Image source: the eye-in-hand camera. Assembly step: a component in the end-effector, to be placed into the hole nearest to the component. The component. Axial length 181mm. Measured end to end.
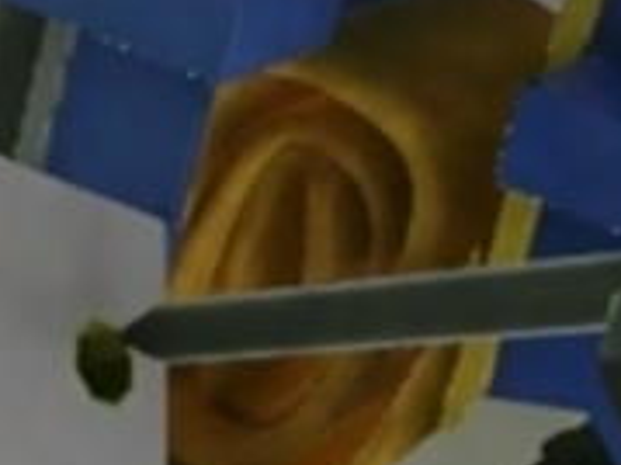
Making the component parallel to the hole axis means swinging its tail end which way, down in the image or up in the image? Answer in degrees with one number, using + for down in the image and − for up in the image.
-6
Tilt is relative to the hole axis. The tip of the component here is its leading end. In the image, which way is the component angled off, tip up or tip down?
Tip up
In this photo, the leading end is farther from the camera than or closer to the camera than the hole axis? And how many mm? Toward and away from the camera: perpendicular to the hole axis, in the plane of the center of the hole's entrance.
Farther, 0.3 mm
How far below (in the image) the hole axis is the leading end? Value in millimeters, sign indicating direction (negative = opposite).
-2.1
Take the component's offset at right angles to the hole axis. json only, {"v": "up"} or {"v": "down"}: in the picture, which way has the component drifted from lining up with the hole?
{"v": "up"}
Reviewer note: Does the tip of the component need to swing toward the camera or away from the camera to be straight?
The tip needs to swing 16° toward the camera.
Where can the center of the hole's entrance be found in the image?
(104, 362)
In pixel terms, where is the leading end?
(126, 336)
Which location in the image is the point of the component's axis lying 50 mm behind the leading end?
(433, 307)
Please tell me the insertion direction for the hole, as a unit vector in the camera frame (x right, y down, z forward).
[-0.75, 0.30, 0.59]
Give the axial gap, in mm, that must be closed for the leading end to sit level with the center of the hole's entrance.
3.7 mm
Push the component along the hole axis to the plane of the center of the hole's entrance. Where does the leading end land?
(101, 343)
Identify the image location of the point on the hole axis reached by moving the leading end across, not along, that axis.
(130, 355)
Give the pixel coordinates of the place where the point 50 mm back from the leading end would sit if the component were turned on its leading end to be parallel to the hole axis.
(509, 230)
